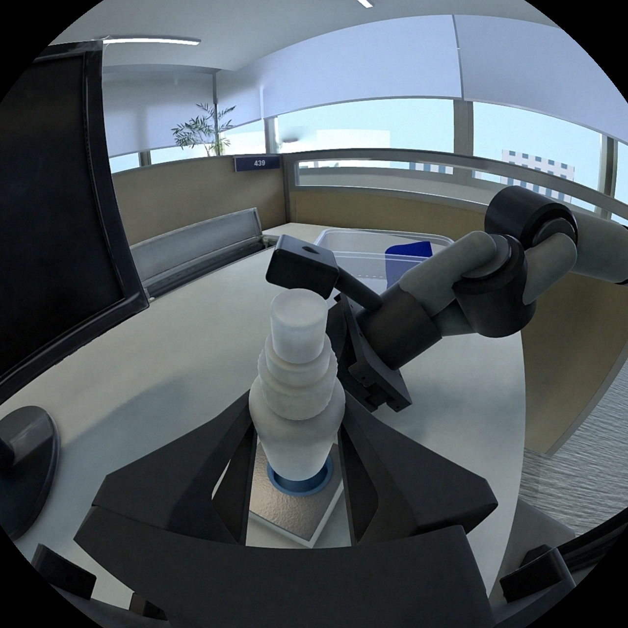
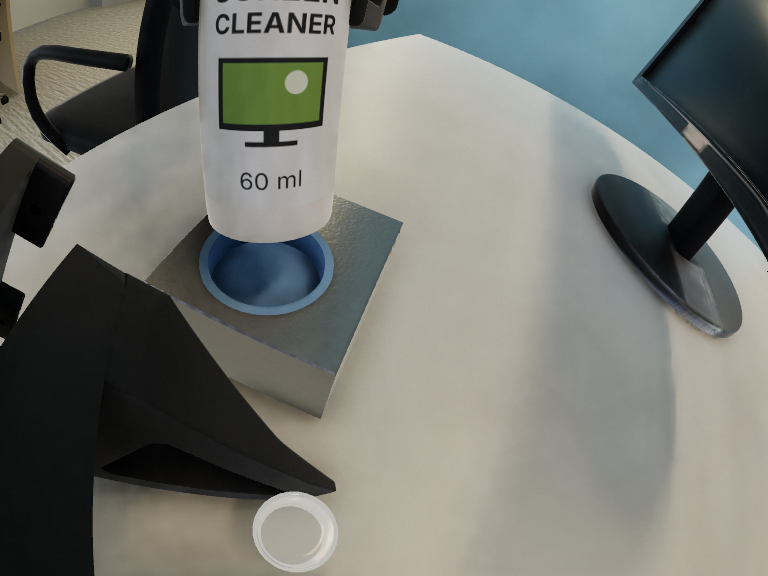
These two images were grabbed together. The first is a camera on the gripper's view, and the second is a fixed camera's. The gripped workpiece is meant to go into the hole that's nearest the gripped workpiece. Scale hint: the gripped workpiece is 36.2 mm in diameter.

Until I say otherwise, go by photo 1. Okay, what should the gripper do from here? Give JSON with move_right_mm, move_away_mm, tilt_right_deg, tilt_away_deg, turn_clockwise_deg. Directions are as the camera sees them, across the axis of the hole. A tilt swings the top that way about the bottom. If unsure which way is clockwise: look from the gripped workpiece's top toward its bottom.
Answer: {"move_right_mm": 0.1, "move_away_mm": 0.0, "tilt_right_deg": -3, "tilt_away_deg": 14, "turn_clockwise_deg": 0}
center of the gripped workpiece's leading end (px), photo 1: (296, 453)
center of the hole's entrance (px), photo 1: (299, 466)
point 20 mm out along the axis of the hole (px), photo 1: (296, 453)
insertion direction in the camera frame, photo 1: [0.04, 0.85, 0.52]
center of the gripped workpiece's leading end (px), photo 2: (269, 211)
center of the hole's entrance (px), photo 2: (266, 258)
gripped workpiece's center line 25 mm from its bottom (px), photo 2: (269, 127)
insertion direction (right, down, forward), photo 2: [-0.26, 0.62, 0.74]
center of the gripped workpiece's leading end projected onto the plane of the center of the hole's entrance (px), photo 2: (267, 258)
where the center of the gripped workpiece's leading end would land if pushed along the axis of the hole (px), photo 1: (299, 466)
